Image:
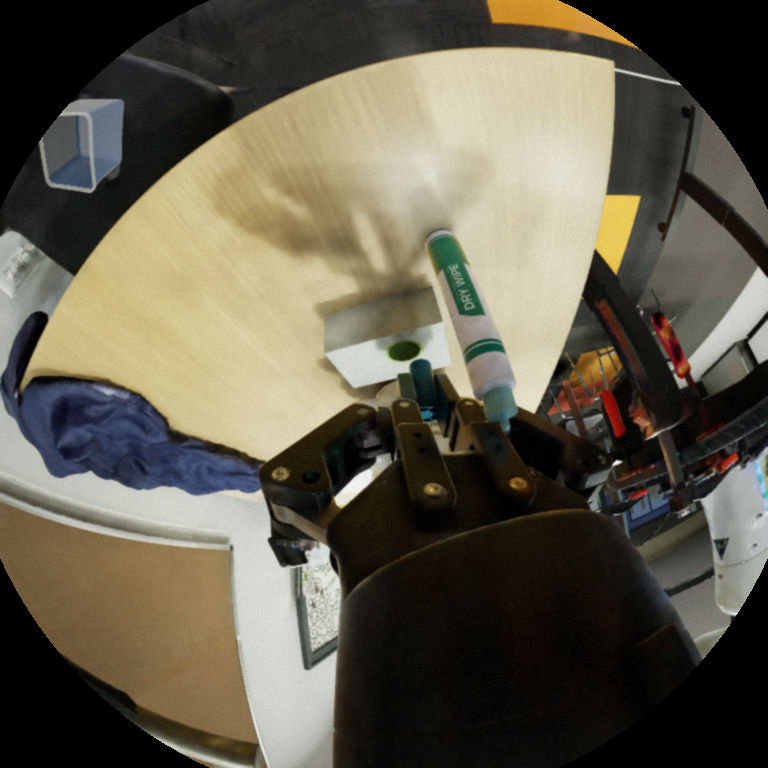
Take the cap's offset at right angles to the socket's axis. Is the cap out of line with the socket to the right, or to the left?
right
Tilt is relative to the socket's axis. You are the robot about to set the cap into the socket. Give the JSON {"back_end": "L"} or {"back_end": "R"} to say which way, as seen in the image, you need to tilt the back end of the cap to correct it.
{"back_end": "R"}
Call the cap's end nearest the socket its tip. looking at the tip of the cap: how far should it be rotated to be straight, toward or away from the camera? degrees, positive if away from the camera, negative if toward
-7°
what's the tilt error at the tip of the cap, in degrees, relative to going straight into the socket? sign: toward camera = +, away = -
-7°
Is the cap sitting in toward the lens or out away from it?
out
